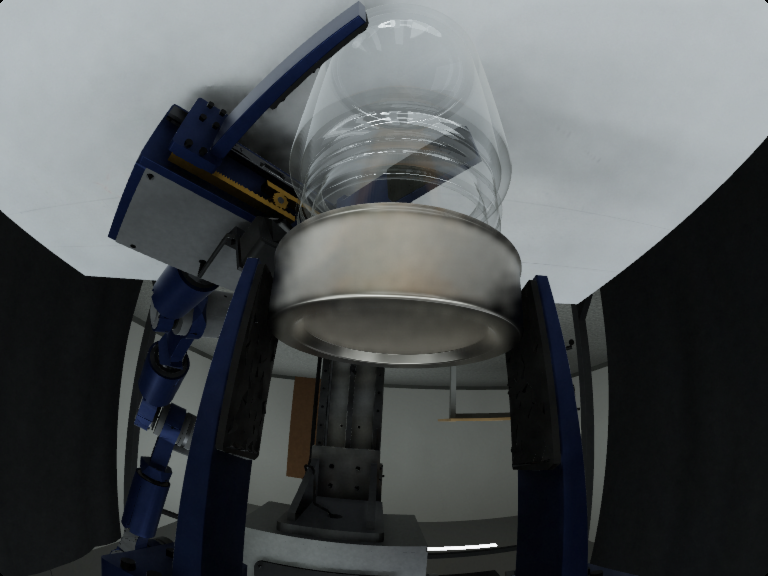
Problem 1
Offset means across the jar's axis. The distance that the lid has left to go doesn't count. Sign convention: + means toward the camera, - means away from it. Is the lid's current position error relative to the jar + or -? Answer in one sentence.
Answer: The error is -.
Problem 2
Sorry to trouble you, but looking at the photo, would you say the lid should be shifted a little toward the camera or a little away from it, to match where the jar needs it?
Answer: toward
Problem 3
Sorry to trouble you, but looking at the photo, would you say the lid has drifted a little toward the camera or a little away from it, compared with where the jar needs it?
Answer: away
